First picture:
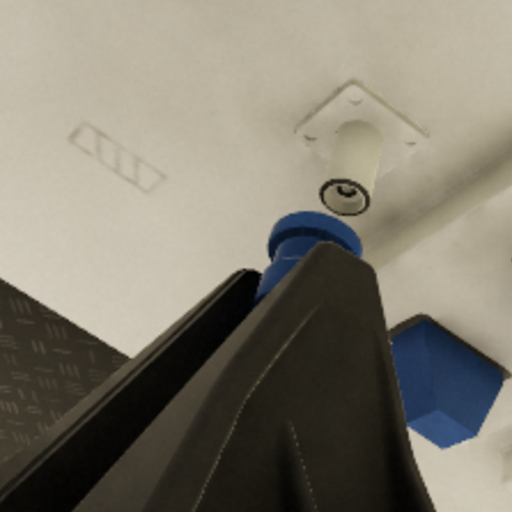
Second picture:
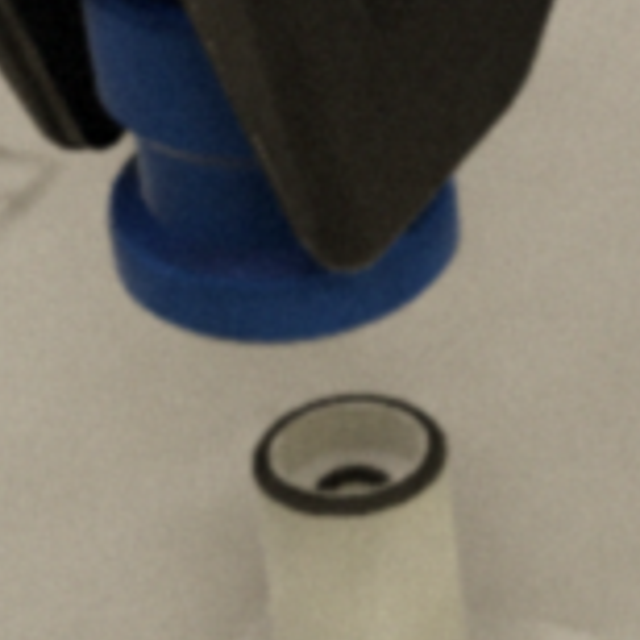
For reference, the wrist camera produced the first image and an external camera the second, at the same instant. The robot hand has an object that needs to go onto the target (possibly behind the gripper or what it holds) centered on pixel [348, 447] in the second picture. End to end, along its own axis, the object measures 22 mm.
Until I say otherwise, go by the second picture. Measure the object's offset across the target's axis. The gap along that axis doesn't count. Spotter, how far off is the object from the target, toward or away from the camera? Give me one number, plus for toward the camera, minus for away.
-2.6 mm
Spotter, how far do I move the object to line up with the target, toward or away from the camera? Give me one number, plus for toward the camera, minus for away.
+2.6 mm
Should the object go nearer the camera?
Yes
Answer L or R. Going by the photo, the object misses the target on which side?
L
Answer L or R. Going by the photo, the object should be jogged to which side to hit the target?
R
